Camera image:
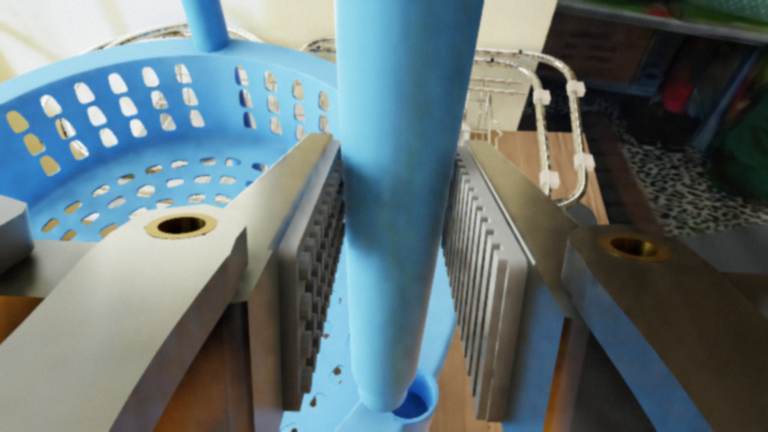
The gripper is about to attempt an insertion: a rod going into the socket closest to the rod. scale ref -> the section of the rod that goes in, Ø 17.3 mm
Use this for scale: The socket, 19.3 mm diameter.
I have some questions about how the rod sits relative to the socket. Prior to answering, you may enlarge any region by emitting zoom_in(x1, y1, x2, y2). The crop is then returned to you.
zoom_in(280, 242, 470, 432)
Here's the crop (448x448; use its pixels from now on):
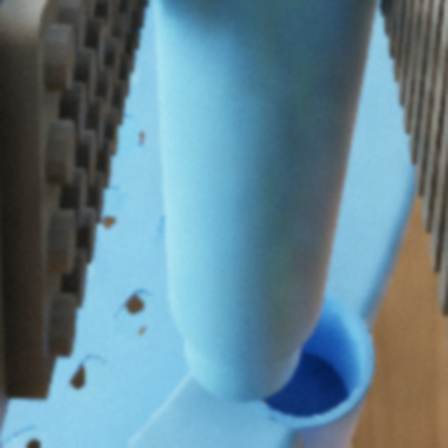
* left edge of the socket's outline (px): [239, 345]
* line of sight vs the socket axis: 19.3°
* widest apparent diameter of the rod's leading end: 116 px
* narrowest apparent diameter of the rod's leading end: 112 px
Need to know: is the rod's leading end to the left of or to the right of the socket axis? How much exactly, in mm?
9.1 mm left
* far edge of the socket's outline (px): [306, 292]
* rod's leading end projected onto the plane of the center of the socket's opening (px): [241, 367]
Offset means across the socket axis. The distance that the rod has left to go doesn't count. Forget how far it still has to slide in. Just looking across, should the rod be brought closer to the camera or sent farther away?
farther away
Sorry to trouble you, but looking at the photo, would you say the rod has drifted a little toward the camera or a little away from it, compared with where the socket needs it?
toward
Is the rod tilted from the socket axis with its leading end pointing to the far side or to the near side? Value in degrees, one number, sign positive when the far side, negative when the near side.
-3.0
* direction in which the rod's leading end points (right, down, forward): [-0.03, 0.65, 0.76]
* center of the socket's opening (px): [302, 352]
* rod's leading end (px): [242, 346]
